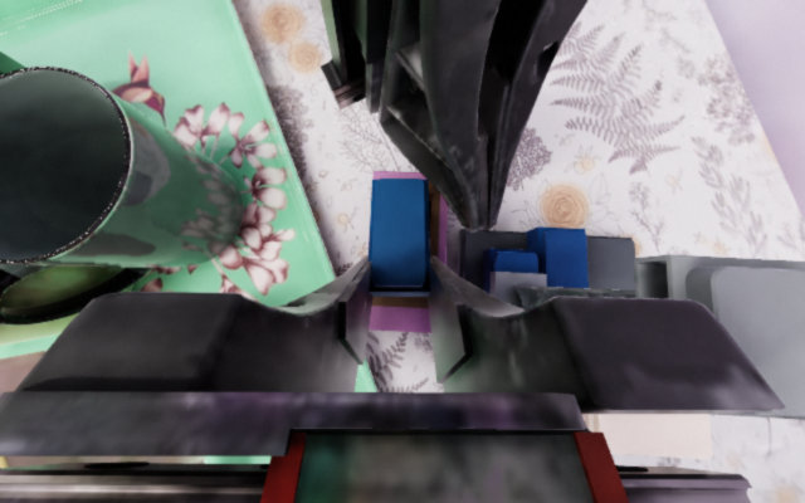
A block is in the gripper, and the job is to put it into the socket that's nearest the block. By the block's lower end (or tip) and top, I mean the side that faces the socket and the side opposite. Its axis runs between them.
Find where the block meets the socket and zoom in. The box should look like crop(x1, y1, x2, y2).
crop(300, 160, 500, 360)
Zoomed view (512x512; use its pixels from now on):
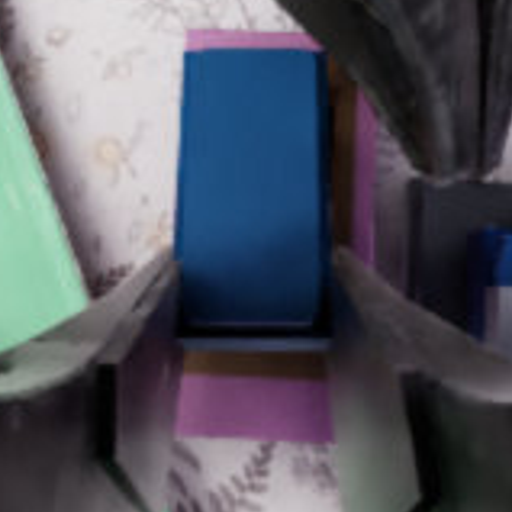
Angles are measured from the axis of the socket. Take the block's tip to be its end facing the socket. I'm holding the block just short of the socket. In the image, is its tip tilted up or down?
Down
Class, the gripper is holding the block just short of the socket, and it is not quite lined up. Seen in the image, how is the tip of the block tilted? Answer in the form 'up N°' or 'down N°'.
down 10°
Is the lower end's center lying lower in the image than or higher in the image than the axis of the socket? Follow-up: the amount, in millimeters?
lower, 2.1 mm
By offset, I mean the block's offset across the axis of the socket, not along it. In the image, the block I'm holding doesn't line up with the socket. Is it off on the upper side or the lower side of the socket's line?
lower
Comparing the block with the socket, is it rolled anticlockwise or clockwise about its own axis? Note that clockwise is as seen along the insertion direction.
anticlockwise
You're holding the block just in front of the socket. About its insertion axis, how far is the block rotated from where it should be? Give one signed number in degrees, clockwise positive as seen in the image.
-2°
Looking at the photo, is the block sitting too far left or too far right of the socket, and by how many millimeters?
Too far left, 3.4 mm
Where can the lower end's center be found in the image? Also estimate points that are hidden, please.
x=255, y=214
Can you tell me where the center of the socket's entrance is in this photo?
x=269, y=211
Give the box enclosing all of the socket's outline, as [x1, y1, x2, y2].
[194, 82, 341, 347]
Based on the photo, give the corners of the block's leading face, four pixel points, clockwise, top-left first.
x=193, y=93, x=320, y=93, x=325, y=351, x=181, y=350
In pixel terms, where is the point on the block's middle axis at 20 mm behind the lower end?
x=252, y=183
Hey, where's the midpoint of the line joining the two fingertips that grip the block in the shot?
x=253, y=235
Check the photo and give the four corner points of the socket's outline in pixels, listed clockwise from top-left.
x=210, y=82, x=341, y=87, x=332, y=347, x=194, y=340
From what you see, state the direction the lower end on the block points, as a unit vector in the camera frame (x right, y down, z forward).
[0.02, 0.29, 0.96]
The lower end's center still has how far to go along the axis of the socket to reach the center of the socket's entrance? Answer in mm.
Can't tell exactly when looking along the axis: about 0 to 18 mm. A side view would settle it.
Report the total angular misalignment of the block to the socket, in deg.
10 deg
